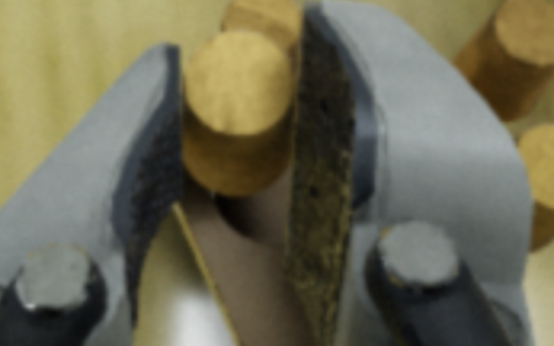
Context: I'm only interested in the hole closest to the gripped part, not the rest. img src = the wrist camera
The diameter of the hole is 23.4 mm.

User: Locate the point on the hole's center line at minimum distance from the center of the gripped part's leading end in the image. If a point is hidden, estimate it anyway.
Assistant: [271, 164]

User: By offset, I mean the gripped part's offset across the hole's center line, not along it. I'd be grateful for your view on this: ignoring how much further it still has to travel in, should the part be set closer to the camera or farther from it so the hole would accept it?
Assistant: closer

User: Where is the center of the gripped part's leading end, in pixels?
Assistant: [237, 136]

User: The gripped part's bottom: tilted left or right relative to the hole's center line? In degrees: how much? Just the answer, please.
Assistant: left, 1°

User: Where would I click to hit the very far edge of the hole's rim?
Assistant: [272, 124]

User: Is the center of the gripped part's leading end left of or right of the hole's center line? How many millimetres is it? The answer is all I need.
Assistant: left, 6.9 mm

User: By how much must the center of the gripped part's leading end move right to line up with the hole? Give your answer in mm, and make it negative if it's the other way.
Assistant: 6.9

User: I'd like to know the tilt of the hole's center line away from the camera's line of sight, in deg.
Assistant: 15°

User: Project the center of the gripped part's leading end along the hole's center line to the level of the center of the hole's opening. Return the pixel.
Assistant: [236, 154]

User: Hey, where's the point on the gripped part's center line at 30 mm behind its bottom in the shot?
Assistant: [239, 81]

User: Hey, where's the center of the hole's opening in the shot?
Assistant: [269, 181]
